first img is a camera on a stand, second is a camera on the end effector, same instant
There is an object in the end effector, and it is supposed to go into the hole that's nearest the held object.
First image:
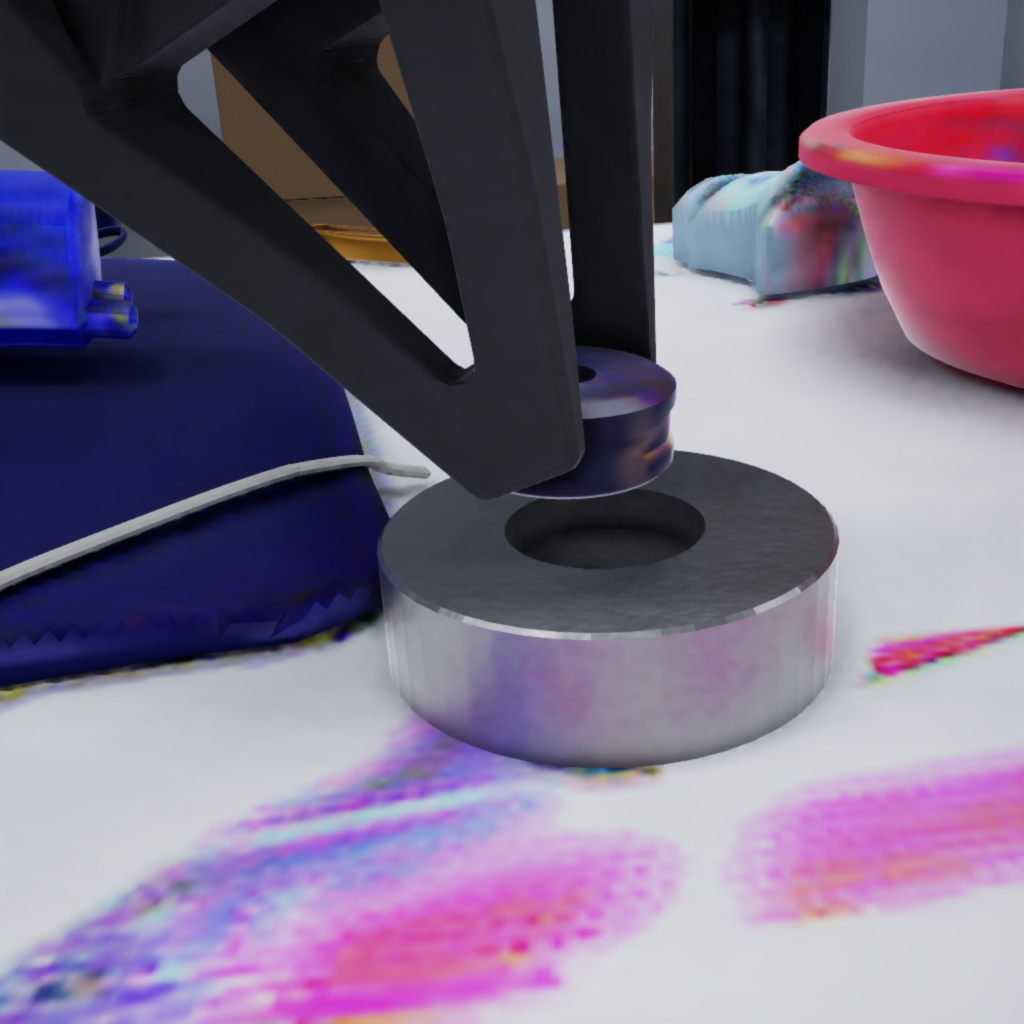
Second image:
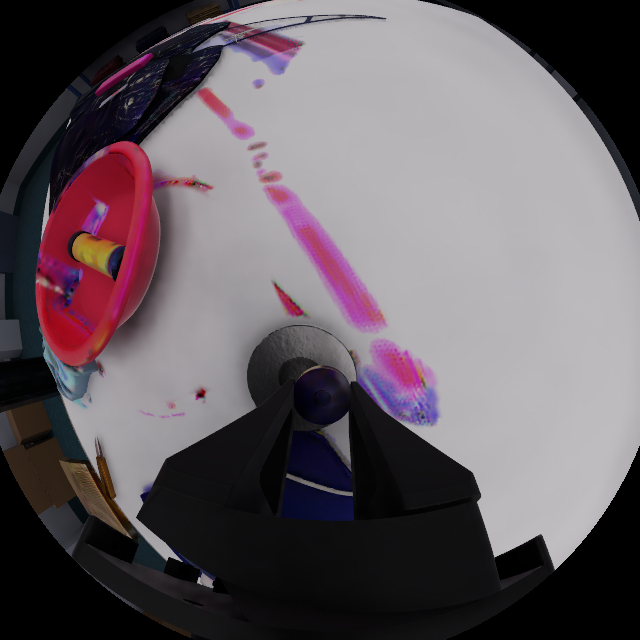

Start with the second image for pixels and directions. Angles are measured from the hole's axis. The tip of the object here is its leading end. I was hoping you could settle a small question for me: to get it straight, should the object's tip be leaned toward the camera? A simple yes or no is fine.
Yes

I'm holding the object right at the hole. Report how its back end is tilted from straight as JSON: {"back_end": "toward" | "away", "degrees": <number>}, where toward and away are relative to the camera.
{"back_end": "toward", "degrees": 3}

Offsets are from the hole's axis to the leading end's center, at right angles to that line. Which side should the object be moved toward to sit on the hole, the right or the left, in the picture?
left

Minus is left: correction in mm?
-12.8 mm
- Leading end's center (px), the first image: (564, 459)
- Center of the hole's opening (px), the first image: (604, 525)
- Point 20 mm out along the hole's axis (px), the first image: (600, 389)
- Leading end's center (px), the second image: (322, 391)
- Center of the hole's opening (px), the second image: (300, 381)
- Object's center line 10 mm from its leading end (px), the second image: (322, 397)
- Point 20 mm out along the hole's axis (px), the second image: (295, 392)
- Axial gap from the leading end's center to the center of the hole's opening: 14.7 mm
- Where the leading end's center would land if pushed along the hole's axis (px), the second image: (323, 383)
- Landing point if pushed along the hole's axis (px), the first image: (568, 562)
